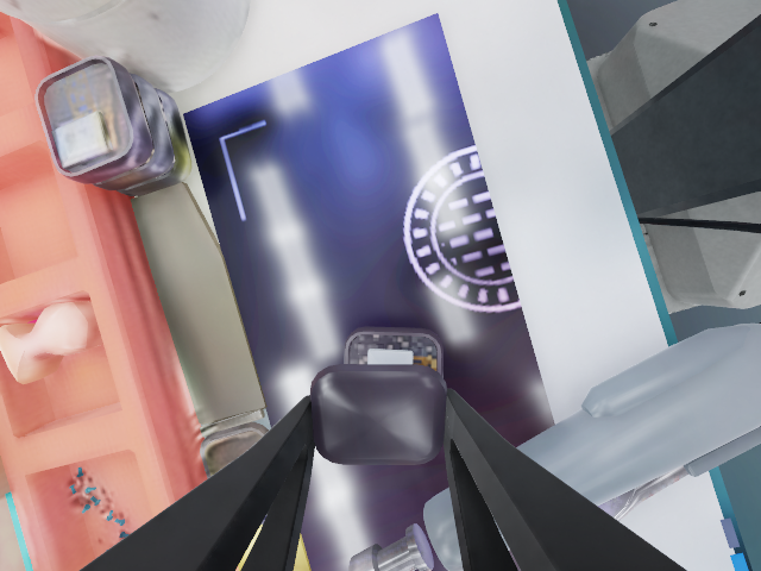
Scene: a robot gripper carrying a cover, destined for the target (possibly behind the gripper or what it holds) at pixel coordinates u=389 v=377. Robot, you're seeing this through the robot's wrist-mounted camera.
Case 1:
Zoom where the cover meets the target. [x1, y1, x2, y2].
[290, 270, 520, 500]
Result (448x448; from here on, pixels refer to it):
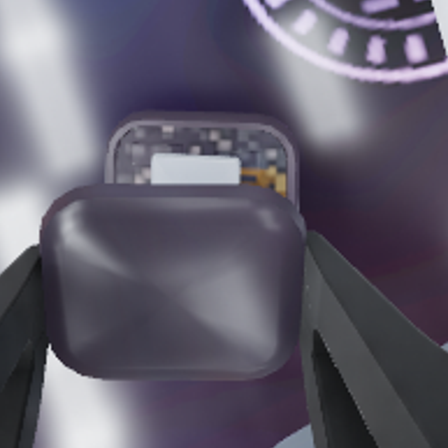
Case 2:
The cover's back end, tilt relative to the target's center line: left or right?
Right
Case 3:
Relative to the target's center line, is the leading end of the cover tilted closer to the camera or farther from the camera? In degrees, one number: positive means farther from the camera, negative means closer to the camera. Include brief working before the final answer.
Leading end at [172, 279]
10 mm back along its center line: [172, 323]
If it were straight, that would be at [164, 307]
The difference has a component of 13.4 px farther from the camera
At about 6.54 px/mm, that's 13.4 / 6.54 = 2.0 mm
Its back end leans asin(2.0 / 10) = 12° that way, so its leading end points closer to the camera
Answer: -12
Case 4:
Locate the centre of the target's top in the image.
[193, 210]
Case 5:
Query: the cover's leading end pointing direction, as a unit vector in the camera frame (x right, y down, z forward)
[0.01, -0.27, 0.96]
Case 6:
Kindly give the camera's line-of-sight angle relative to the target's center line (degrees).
18°
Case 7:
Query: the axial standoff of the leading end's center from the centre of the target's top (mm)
38.7 mm
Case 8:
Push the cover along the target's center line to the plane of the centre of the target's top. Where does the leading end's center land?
[194, 208]
